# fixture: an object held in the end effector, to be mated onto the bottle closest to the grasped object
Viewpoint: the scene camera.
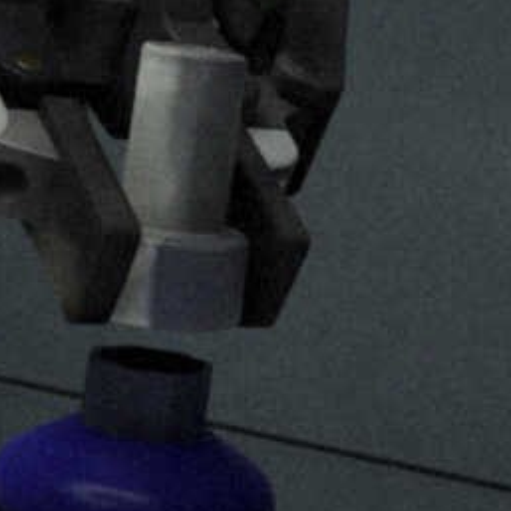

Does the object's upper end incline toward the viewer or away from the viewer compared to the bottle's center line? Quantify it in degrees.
2 deg toward
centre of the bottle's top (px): (152, 360)
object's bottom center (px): (159, 311)
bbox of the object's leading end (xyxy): [77, 291, 239, 333]
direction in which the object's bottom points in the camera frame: [-0.16, 0.97, 0.20]
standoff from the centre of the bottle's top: 8.8 mm
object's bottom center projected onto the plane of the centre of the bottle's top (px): (152, 359)
